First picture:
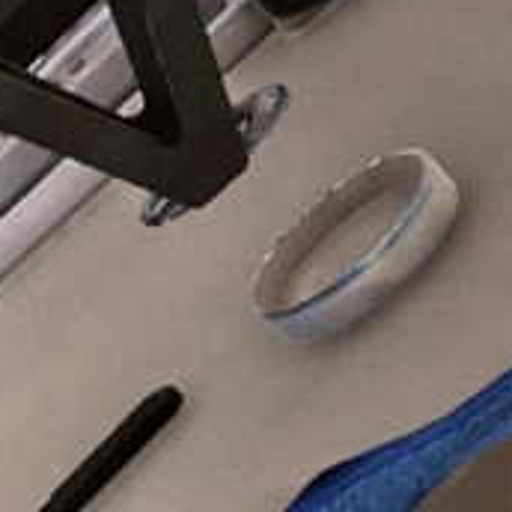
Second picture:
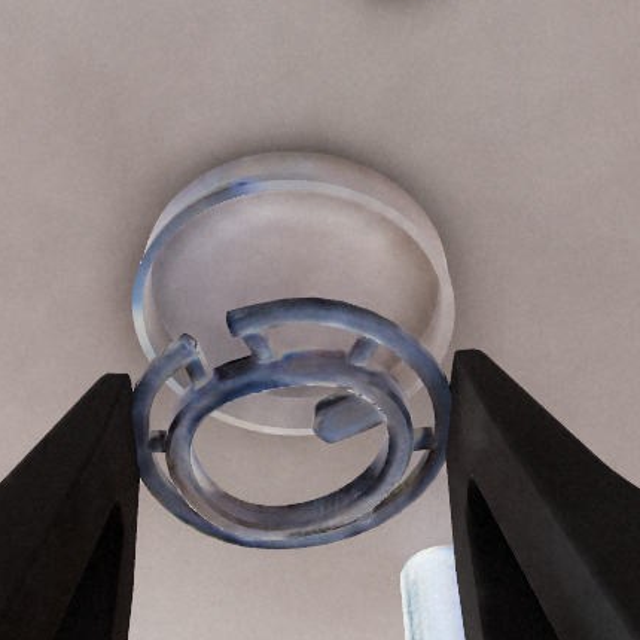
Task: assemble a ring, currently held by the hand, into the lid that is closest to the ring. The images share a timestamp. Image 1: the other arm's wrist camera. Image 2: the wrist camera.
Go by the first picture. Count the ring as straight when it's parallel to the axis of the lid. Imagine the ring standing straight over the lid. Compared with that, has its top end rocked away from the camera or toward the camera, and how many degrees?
Away from the camera, 3 degrees.

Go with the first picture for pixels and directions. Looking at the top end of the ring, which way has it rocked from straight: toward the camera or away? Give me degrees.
Away from the camera, 3°

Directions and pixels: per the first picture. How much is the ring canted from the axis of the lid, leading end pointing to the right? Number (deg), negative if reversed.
1

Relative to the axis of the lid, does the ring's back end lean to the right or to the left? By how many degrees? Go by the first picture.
1 degree left
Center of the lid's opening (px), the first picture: (337, 232)
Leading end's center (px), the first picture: (218, 161)
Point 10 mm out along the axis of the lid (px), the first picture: (306, 201)
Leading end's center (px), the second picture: (285, 428)
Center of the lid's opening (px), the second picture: (292, 320)
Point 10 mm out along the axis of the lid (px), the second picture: (290, 364)
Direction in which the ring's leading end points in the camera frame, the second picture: [-0.01, -0.42, 0.91]
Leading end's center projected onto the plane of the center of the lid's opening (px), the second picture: (294, 281)
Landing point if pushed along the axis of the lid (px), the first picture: (311, 255)

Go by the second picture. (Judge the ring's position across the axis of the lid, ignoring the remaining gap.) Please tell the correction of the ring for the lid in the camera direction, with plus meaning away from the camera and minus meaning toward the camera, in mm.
+6.9 mm

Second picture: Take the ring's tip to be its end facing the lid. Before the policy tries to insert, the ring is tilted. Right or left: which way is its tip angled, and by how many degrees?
Left, 3 degrees

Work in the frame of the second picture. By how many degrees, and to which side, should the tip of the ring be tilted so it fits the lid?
3° to the right
